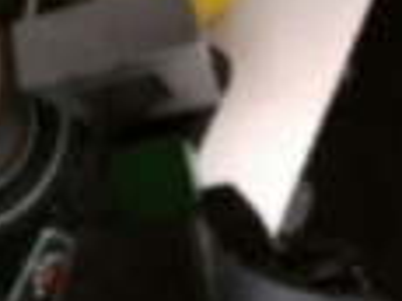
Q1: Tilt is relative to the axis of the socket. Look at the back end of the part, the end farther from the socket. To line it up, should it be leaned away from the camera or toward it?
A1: Away
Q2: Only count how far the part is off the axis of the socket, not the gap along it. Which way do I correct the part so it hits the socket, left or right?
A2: left
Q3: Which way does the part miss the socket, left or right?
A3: right
